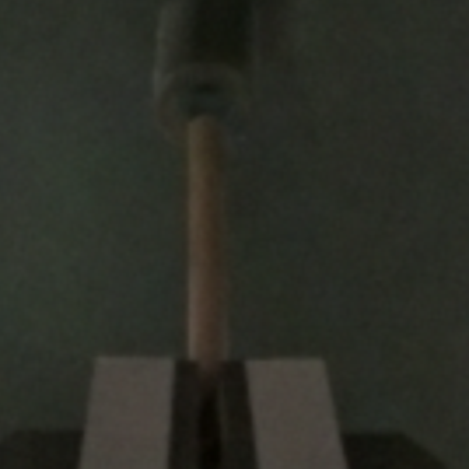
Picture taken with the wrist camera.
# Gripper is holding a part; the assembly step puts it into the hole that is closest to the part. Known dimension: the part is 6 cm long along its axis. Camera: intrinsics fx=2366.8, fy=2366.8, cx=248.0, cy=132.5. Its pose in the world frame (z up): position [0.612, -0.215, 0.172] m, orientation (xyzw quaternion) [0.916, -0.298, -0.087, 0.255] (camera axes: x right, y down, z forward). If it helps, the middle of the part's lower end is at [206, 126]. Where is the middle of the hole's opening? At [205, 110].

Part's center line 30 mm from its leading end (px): [208, 405]
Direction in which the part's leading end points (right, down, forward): [-0.02, -0.60, 0.80]
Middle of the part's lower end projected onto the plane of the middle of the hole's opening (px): [207, 108]

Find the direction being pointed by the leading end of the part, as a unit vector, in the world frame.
[0.04, 0.10, -0.99]

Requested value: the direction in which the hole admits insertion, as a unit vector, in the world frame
[0.00, 0.00, -1.00]

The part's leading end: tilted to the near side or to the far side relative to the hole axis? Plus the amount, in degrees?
Near side, 6°

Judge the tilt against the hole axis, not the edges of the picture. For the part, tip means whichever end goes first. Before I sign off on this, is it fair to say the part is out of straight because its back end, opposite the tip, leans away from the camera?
Yes
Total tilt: 6°
